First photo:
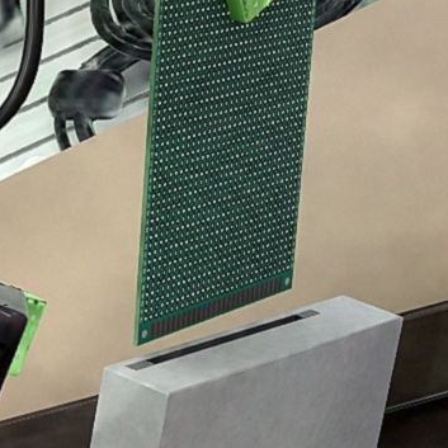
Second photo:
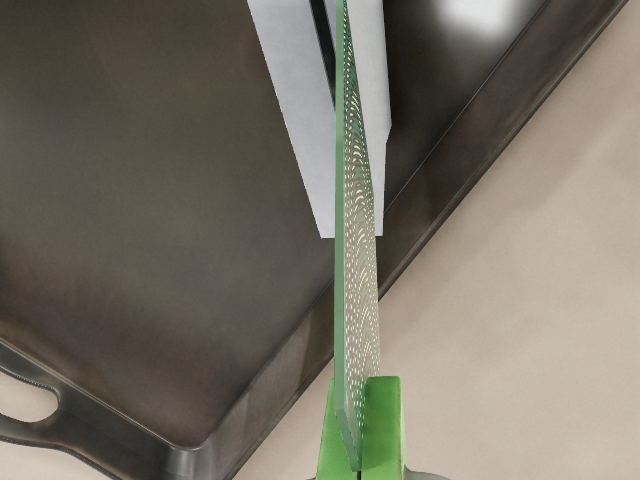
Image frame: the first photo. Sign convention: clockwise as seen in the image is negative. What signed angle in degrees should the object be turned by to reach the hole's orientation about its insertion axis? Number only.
2
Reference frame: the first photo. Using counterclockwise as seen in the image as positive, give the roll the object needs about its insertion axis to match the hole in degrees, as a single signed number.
2
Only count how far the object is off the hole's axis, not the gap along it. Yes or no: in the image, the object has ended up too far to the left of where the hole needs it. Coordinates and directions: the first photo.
Yes
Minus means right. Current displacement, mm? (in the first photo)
5 mm
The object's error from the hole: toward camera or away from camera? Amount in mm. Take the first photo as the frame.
Away from camera, 4 mm.
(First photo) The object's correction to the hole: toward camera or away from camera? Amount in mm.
Toward camera, 4 mm.
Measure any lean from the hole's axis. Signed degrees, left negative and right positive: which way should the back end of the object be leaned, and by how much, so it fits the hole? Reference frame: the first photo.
+6°
